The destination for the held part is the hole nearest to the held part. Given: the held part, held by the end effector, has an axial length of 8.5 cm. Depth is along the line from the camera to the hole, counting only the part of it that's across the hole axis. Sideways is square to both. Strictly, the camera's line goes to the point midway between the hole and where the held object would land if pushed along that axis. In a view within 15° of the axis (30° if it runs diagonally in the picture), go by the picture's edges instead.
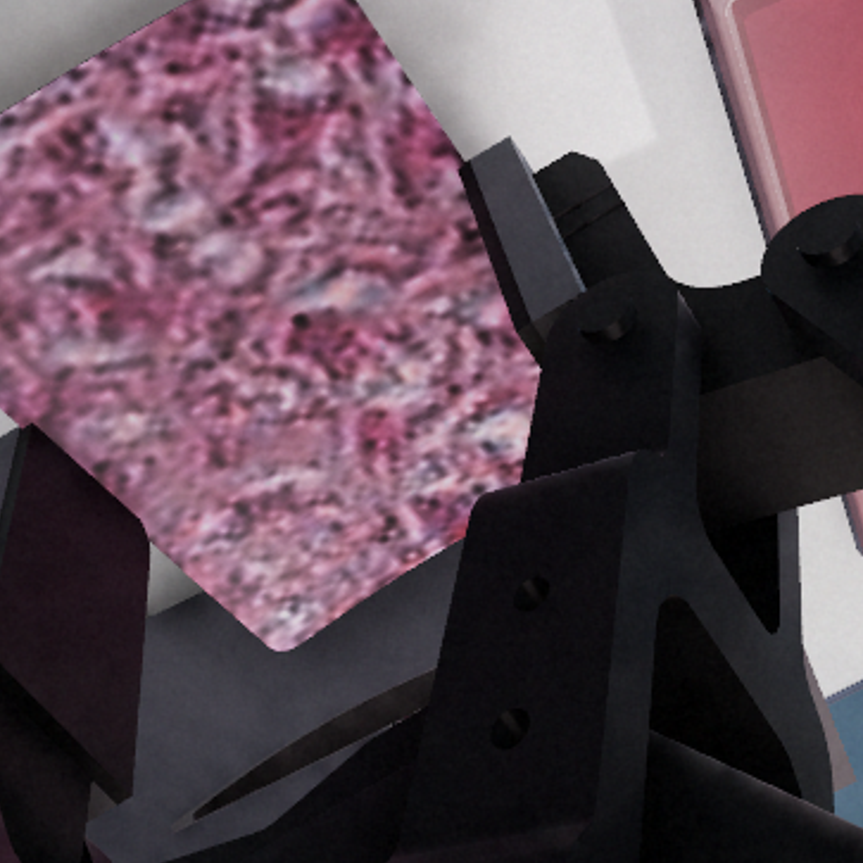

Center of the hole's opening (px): (393, 705)
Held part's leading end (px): (465, 543)
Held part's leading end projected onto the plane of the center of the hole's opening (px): (504, 605)
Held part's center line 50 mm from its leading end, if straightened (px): (309, 292)
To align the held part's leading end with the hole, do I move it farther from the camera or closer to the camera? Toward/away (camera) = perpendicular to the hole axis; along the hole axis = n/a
Closer
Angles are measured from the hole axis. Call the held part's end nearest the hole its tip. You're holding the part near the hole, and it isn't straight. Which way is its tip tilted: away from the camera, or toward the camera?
toward
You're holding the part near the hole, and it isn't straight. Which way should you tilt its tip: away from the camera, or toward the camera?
away
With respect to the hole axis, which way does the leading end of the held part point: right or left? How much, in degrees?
Right, 6 degrees
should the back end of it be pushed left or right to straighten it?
right
